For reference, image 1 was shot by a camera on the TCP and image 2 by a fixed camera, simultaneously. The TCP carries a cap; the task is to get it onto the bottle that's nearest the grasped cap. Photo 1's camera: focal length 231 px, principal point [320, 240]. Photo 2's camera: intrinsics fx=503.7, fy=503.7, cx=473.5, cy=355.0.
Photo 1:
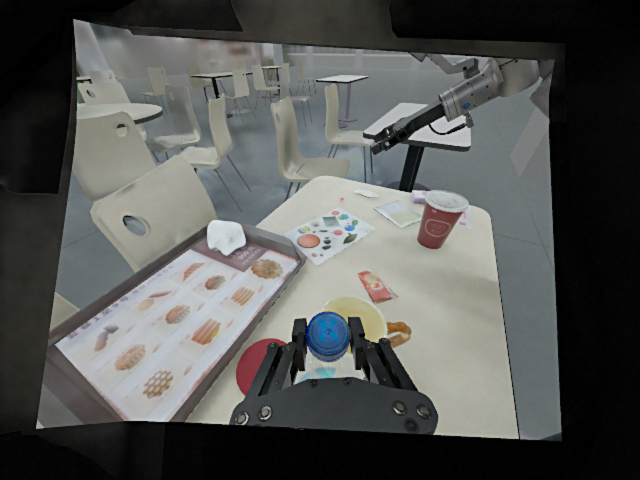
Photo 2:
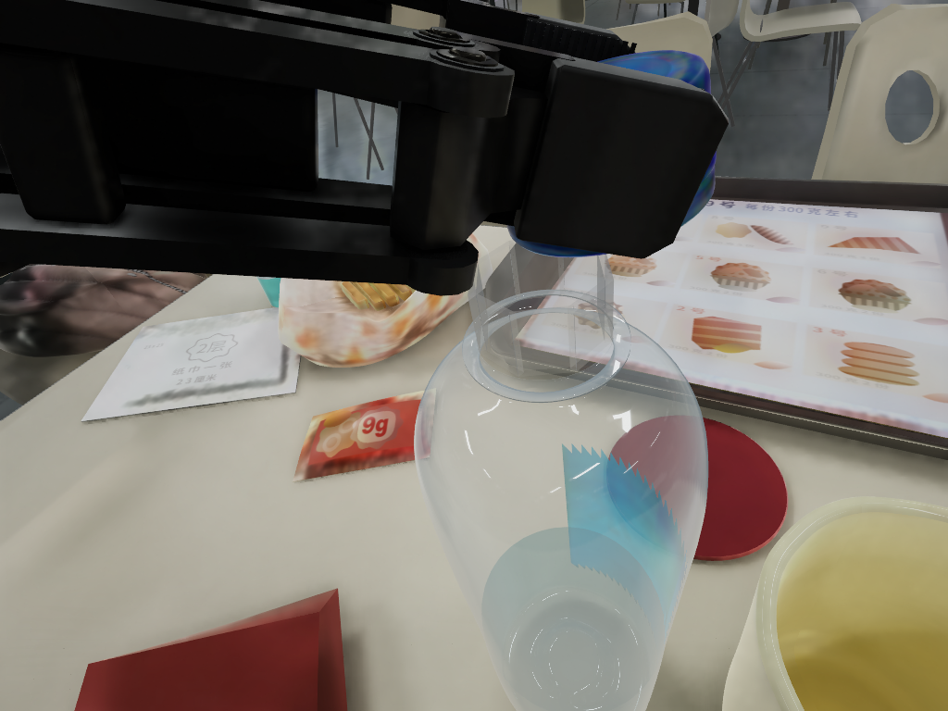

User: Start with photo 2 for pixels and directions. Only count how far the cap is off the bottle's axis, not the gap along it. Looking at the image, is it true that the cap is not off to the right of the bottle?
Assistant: No
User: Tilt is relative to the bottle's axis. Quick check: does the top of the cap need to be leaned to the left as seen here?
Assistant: No.
